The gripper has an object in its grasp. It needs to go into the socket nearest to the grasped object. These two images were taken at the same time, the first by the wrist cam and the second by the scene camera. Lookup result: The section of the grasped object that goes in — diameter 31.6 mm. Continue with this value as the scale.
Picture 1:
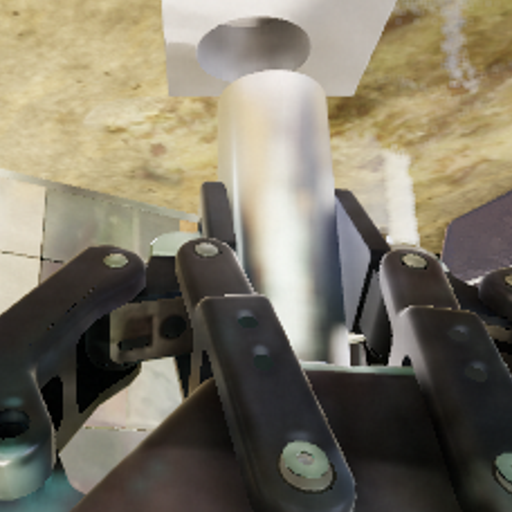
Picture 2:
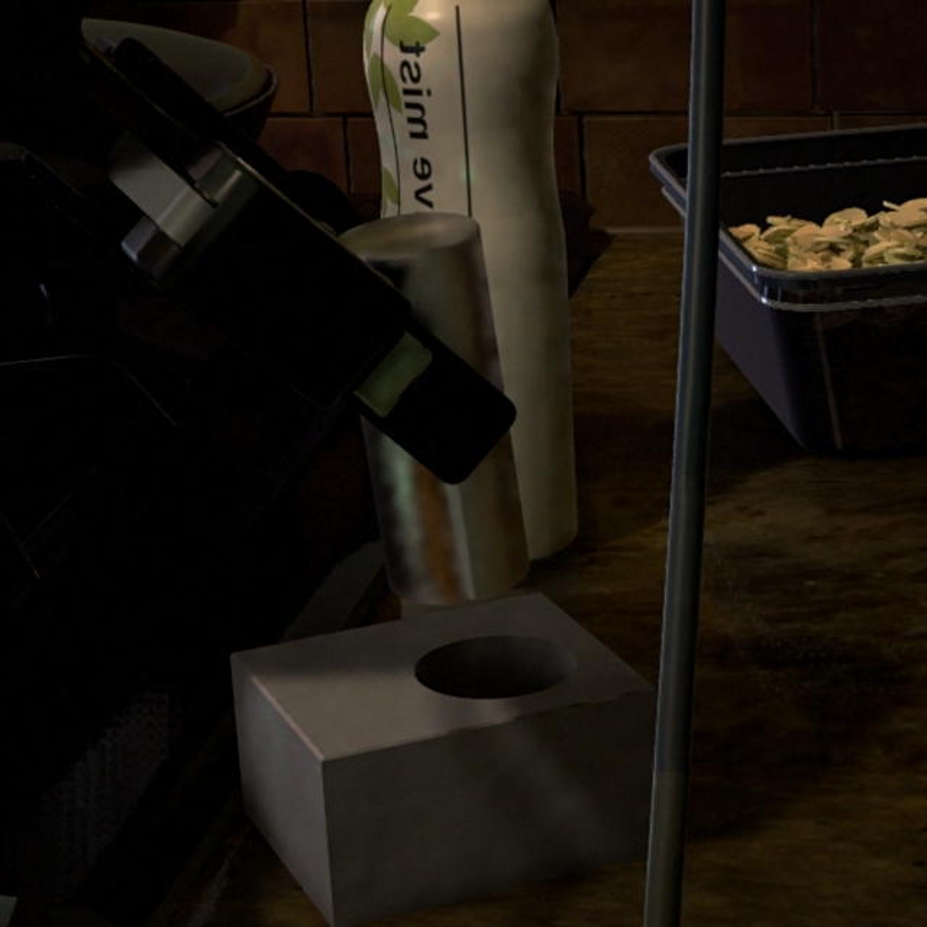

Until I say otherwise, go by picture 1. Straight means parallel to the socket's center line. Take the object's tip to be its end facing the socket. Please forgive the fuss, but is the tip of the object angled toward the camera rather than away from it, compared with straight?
No

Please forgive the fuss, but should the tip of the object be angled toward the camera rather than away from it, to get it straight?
Yes

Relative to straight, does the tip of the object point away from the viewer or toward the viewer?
away

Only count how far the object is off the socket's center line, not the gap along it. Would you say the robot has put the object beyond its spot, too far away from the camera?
No

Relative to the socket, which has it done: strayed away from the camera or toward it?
toward

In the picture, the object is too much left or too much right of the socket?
Too much right

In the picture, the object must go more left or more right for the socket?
More left

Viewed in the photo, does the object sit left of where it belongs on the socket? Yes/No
No
